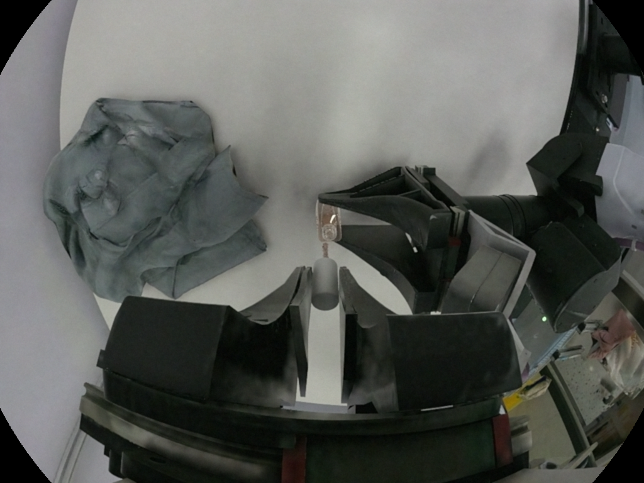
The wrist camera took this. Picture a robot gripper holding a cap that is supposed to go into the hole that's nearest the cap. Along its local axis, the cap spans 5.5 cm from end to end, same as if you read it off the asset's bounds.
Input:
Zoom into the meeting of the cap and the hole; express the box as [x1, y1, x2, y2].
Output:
[290, 200, 390, 300]
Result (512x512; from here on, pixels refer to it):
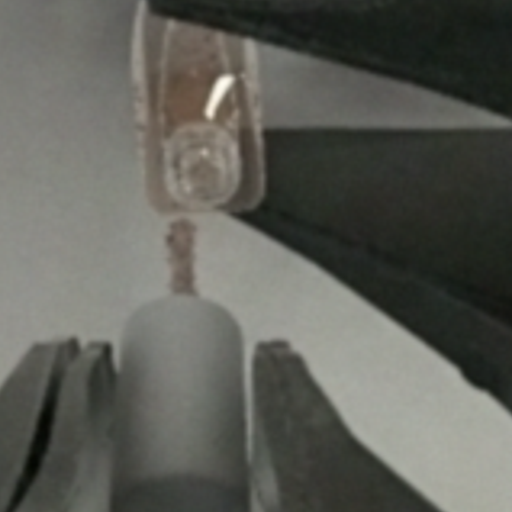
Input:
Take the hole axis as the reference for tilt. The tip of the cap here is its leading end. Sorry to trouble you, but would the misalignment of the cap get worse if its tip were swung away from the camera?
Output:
No
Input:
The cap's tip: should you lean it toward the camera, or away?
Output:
away
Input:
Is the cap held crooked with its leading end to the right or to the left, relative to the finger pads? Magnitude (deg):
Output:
1° left
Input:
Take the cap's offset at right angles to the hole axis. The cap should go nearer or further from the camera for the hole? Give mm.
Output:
Further, 4.1 mm.
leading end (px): (181, 227)
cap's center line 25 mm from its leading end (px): (181, 345)
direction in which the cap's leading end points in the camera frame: [0.02, -0.55, 0.84]
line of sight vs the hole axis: 28°
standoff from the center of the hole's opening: 21.0 mm
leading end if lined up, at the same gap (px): (204, 253)
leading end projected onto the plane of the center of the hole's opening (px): (181, 155)
